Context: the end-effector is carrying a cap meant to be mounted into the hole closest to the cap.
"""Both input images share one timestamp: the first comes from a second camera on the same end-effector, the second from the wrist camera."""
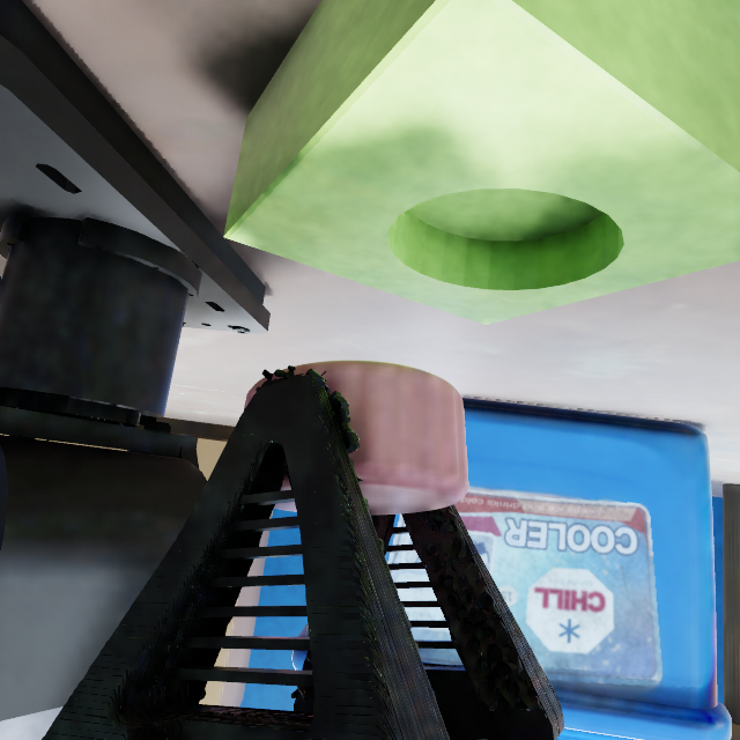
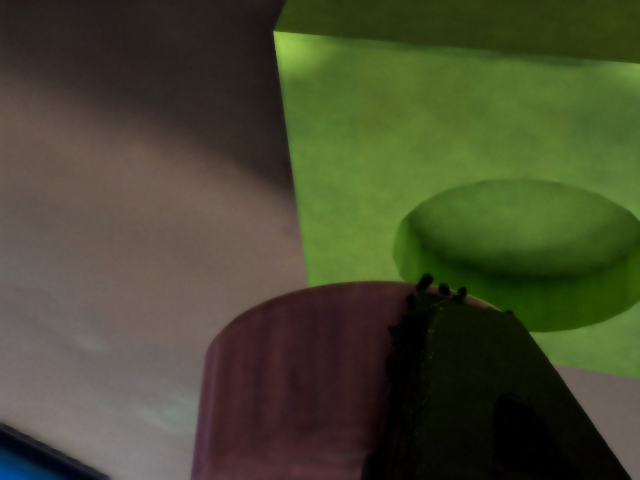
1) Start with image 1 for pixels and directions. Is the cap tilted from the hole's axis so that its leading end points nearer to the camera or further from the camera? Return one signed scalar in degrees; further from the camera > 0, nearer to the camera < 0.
10
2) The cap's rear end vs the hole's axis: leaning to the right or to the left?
right
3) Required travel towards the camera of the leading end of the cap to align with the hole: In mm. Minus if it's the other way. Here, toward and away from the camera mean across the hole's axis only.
9.5
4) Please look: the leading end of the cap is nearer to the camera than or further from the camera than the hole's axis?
further
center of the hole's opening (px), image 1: (499, 249)
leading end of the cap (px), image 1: (355, 398)
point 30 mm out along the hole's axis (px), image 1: (489, 368)
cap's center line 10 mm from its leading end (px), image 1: (354, 436)
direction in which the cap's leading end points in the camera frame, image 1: [0.01, -0.93, 0.38]
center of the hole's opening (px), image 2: (518, 265)
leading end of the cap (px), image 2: (366, 361)
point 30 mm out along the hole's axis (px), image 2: (509, 392)
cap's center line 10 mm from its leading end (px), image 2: (369, 418)
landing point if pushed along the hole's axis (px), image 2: (402, 188)
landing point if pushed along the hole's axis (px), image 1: (374, 254)
